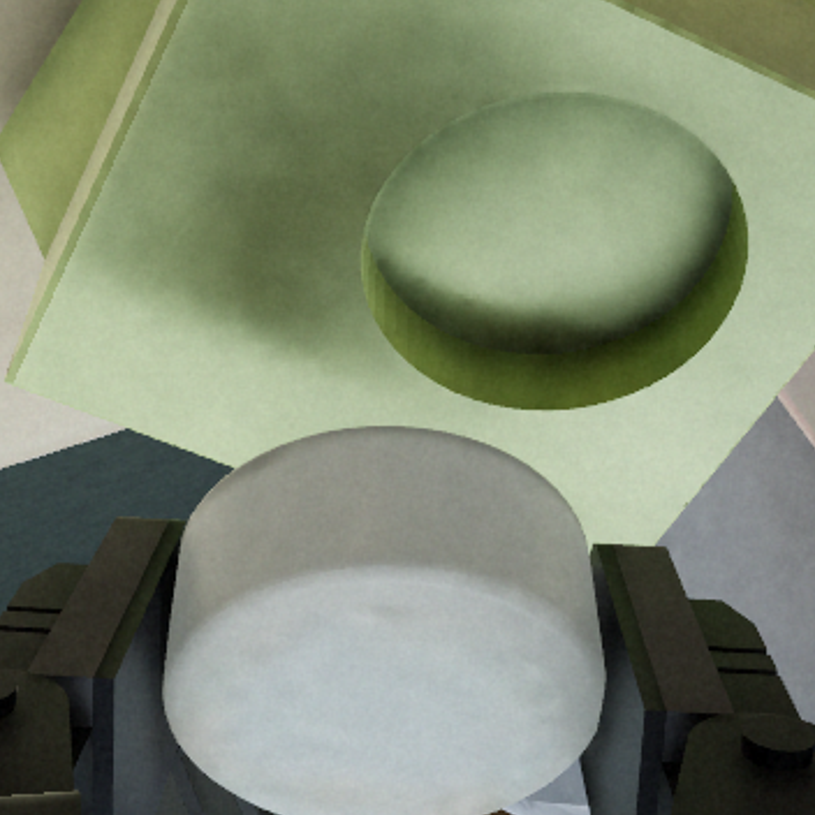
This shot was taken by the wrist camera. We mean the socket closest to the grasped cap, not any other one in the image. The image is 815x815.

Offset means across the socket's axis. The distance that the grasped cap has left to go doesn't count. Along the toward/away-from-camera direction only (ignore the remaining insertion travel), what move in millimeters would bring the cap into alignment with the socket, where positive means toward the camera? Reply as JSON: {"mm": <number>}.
{"mm": 14.1}
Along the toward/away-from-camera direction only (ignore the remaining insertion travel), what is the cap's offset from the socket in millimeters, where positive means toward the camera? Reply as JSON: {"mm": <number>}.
{"mm": -14.1}
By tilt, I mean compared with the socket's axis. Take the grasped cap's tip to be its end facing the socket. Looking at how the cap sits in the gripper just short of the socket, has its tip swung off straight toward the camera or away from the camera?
Its tip has swung 5° toward the camera.
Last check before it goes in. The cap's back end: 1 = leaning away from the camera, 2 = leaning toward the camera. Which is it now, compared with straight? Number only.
1
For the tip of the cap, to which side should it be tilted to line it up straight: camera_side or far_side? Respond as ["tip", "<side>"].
["tip", "far_side"]
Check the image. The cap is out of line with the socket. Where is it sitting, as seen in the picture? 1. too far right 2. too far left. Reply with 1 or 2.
2
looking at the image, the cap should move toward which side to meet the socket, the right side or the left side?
the right side
